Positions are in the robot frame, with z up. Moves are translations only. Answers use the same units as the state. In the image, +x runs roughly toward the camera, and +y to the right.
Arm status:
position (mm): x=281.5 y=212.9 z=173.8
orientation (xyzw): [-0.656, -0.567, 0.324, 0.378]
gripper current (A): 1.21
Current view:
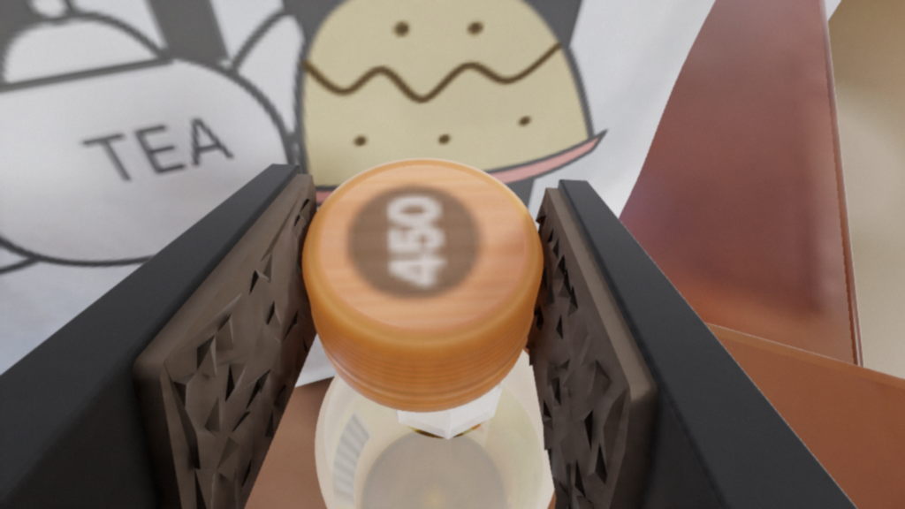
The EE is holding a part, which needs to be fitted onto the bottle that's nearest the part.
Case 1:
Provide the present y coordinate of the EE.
212.9

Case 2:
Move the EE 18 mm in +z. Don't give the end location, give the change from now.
x=0.0 y=0.0 z=18.0

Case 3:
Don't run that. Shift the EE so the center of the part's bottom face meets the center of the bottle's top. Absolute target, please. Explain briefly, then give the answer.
Now at x=281.5 y=212.9 z=173.8
Move by x=-3.8 y=4.2 z=-19.9
x: 281.5 - 3.8 = 277.7
y: 212.9 + 4.2 = 217.1
z: 173.8 - 19.9 = 153.9
=> x=277.7 y=217.1 z=153.9
